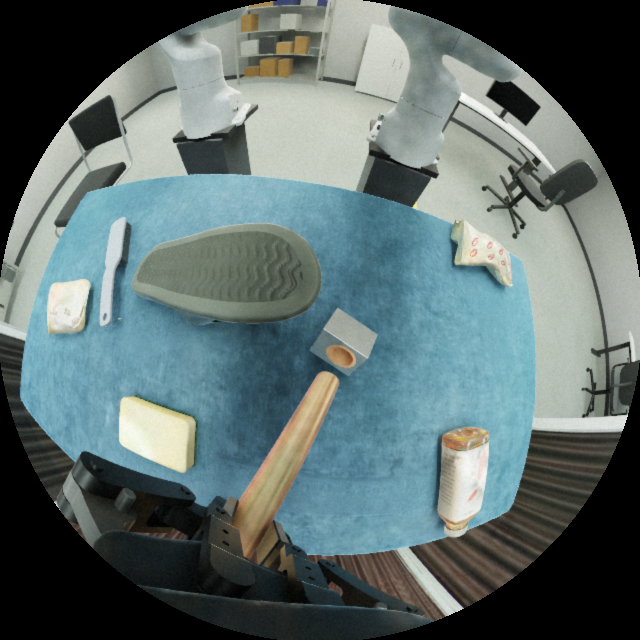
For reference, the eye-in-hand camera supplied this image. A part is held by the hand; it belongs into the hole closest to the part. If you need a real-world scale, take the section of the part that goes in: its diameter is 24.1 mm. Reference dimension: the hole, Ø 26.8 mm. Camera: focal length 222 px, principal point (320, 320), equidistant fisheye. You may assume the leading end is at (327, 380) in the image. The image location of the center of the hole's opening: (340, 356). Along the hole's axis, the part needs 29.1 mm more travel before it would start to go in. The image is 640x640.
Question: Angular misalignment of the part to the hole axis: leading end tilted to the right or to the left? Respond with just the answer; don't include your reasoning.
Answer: Left
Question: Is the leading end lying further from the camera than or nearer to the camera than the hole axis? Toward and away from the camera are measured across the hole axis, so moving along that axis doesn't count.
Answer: Further
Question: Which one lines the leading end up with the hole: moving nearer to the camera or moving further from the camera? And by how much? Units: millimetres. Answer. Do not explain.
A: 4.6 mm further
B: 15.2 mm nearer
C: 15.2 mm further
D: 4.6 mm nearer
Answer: D
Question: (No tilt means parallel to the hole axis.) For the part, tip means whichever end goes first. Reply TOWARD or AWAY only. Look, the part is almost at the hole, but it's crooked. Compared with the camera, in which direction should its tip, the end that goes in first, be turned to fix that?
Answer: TOWARD
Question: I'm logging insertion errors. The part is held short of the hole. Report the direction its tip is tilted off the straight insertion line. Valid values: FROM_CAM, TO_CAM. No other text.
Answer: FROM_CAM
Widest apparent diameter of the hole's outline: 26 px
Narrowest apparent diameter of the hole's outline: 16 px
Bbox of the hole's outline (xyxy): [328, 347, 353, 365]
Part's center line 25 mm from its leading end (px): (318, 398)
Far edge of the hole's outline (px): (337, 363)
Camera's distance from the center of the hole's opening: 23.0 cm
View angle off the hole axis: 53°
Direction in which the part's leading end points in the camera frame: [0.36, -0.46, 0.81]
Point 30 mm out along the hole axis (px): (328, 378)
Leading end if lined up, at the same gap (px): (329, 378)
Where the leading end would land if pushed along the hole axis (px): (339, 359)
